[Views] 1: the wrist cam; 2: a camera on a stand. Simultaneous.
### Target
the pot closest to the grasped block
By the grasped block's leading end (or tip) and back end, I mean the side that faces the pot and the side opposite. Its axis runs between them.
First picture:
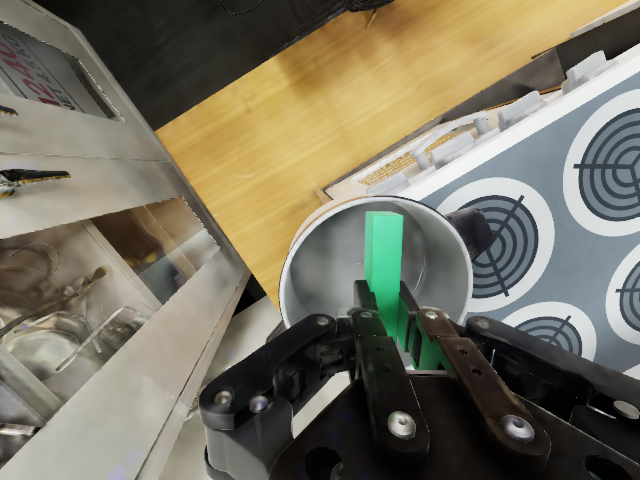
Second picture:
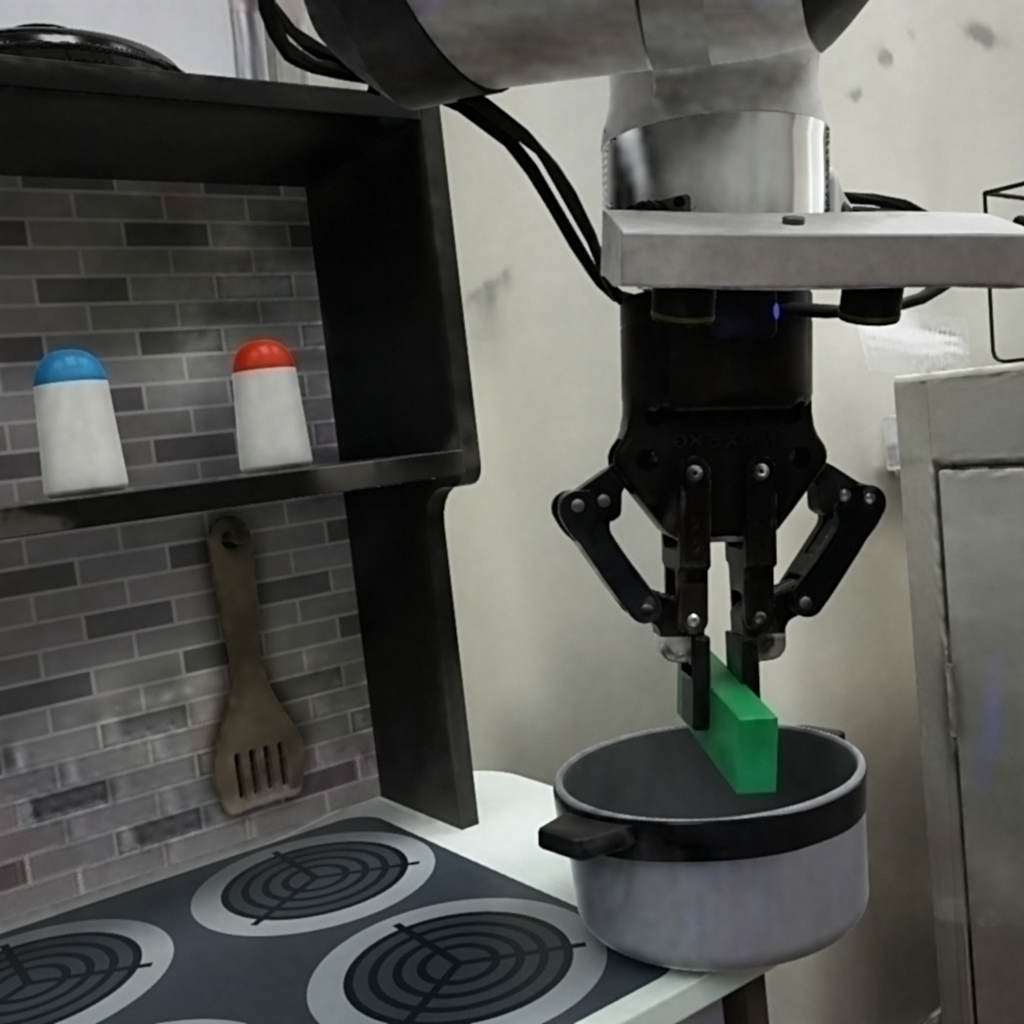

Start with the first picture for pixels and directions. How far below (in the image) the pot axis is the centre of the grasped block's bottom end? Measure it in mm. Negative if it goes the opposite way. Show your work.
Leading end at (375, 286), pot at (378, 294)
Gap along the axis ≈ 8.6 mm
Pushed straight in, it lands at (372, 281)
Its miss has a component of 13.6 px toward the top of the picture
Scale that way ≈ 1.48 px/mm
Offset = 13.6 / 1.48 = 9.2 mm
So: -9.2

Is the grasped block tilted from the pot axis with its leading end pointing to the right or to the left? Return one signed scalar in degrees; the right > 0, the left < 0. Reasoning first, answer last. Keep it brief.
Leading end at (375, 286)
20 mm back along its center line: (382, 298)
If it were straight, that would be at (385, 301)
The difference has a component of 3.2 px to the left
At about 1.85 px/mm, that's 3.2 / 1.85 = 1.7 mm
Its back end leans asin(1.7 / 20) = 5° that way, so its leading end points to the right
So: 5

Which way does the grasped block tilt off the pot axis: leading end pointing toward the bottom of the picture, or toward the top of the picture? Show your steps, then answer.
Leading end at (375, 286)
20 mm back along its center line: (382, 298)
If it were straight, that would be at (385, 301)
The difference has a component of 3.0 px toward the top of the picture
At about 1.73 px/mm, that's 3.0 / 1.73 = 1.7 mm
Its back end leans asin(1.7 / 20) = 5° that way, so its leading end points toward the bottom of the picture
So: down

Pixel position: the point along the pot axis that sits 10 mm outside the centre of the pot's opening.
(383, 301)

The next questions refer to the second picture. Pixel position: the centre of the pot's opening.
(706, 764)

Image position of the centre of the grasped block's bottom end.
(721, 748)

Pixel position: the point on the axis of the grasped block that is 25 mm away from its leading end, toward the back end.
(722, 688)

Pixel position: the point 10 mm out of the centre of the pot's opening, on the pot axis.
(703, 741)

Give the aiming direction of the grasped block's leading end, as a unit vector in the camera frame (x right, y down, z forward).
[0.02, 0.99, 0.15]

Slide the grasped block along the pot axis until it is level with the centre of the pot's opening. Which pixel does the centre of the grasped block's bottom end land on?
(723, 769)

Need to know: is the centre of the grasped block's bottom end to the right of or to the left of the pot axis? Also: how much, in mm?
right, 6.9 mm

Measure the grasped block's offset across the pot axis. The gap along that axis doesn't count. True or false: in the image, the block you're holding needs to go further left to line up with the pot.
True
